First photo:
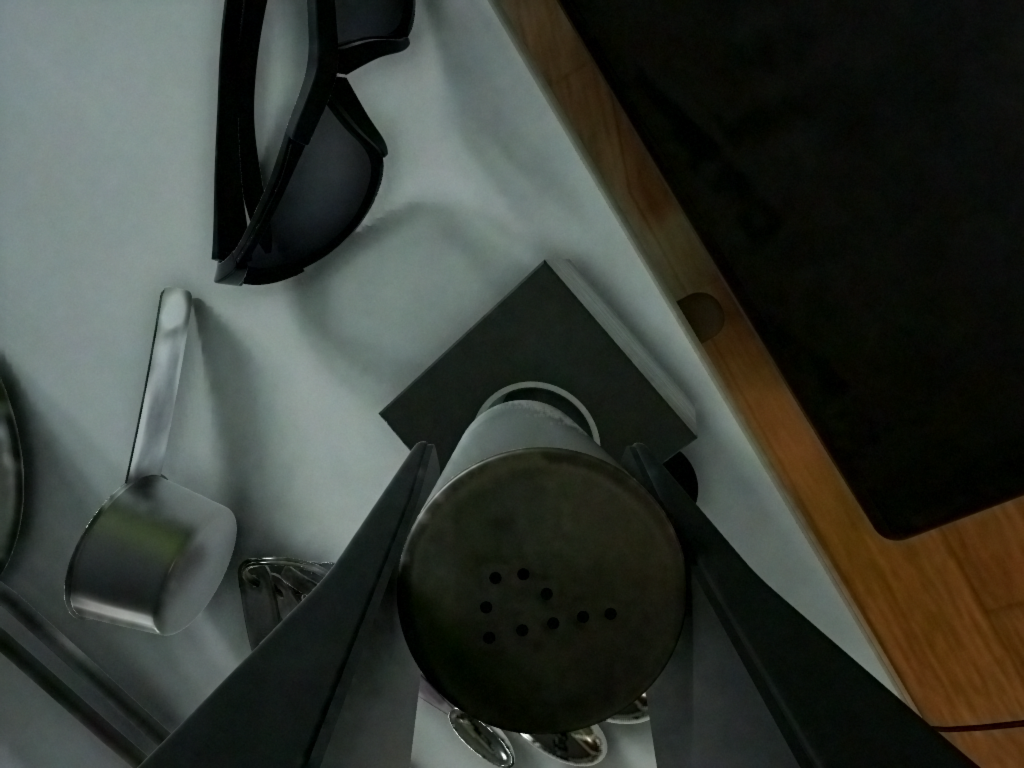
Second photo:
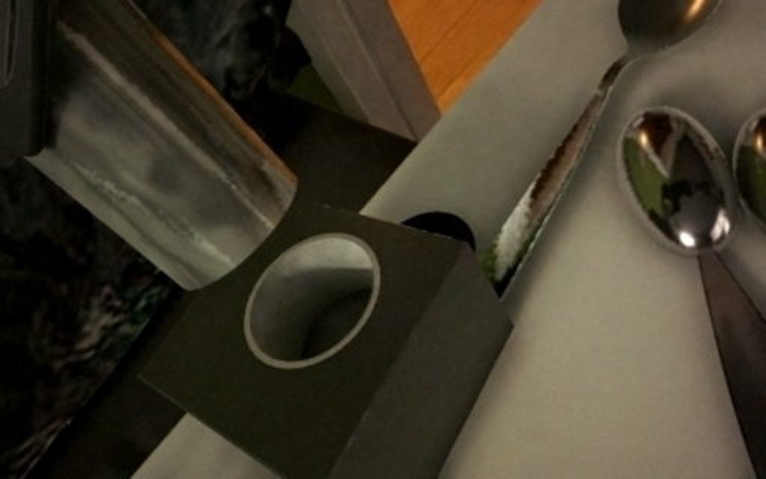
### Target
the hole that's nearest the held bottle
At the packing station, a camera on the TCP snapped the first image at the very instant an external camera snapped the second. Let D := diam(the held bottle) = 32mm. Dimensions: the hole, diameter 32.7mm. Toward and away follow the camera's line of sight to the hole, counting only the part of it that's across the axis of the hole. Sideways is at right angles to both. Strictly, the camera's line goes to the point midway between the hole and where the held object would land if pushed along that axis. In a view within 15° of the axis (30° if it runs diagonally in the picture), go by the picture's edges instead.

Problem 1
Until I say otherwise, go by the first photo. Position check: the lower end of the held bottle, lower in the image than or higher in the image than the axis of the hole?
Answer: Higher
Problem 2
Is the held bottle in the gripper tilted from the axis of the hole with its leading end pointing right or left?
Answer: Left
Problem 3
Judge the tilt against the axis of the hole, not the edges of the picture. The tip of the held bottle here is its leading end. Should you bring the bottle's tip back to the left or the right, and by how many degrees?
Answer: The right, 15°
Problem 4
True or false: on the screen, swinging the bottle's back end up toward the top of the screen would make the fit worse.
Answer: True
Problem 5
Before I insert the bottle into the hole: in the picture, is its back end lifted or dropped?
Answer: Lifted
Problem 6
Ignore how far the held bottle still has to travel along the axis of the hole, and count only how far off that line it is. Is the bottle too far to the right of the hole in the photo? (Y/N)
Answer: Y
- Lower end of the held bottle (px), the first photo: [523, 469]
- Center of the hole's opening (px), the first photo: [534, 446]
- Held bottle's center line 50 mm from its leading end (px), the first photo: [532, 525]
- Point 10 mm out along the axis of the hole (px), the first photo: [525, 457]
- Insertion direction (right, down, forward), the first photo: [0.25, -0.19, 0.95]
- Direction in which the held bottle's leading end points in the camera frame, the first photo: [-0.01, -0.04, 1.00]
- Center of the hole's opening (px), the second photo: [309, 296]
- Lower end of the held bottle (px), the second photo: [237, 227]
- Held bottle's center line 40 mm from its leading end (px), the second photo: [75, 76]
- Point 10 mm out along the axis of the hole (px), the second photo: [287, 273]
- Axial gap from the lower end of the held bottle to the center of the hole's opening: 25.2 mm
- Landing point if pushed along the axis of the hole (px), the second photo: [300, 290]
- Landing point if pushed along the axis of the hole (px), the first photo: [545, 439]
